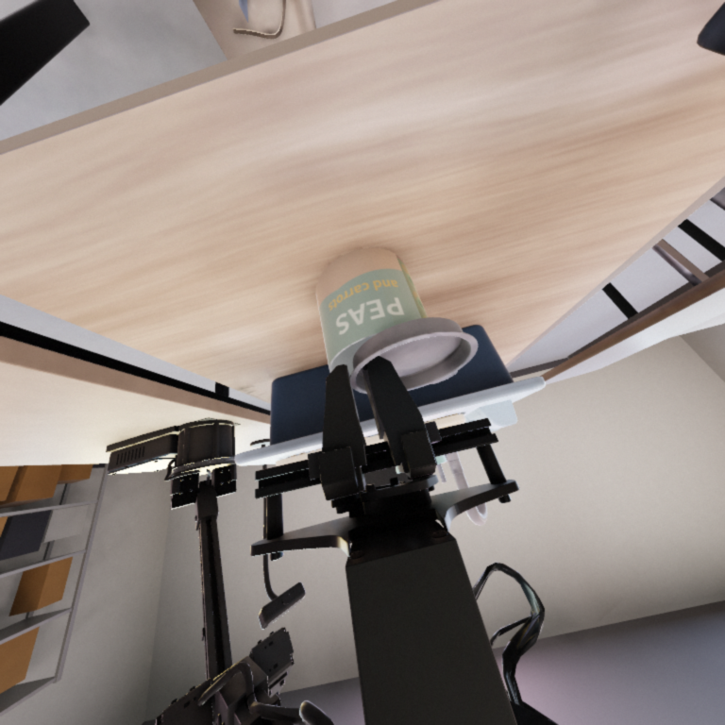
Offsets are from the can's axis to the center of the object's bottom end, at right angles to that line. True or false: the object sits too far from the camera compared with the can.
False
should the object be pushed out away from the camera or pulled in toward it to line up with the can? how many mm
pushed out away from the camera, 5.0 mm
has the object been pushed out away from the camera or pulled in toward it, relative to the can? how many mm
pulled in toward the camera, 5.0 mm
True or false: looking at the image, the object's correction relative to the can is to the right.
False
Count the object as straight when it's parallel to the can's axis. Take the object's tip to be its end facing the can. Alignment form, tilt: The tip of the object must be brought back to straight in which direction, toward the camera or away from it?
The tip must be brought back 2° toward the camera.
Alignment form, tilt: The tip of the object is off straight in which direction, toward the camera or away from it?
The tip is off straight by 2° away from the camera.
